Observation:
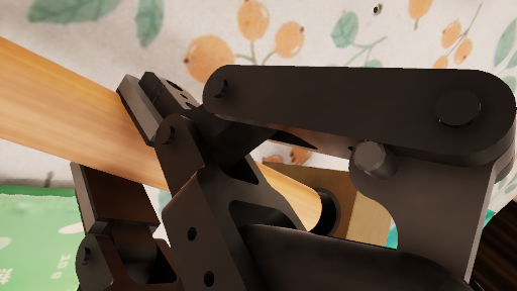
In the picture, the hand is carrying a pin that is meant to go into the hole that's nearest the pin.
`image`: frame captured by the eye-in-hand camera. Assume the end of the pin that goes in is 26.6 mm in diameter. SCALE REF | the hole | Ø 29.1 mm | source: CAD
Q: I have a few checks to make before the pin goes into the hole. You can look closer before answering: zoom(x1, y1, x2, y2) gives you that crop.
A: zoom(250, 160, 360, 270)
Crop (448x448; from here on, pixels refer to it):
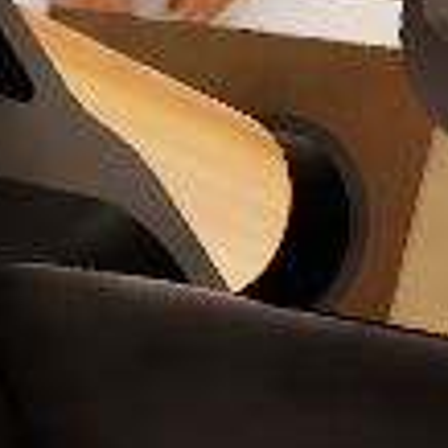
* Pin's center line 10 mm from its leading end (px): [169, 187]
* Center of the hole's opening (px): [260, 227]

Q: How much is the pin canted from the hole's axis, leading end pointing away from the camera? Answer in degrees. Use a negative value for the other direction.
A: -2
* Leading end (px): [214, 205]
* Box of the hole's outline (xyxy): [179, 131, 350, 331]
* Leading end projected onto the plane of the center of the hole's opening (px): [260, 224]
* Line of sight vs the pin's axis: 40°
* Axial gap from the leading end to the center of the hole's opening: 11.7 mm
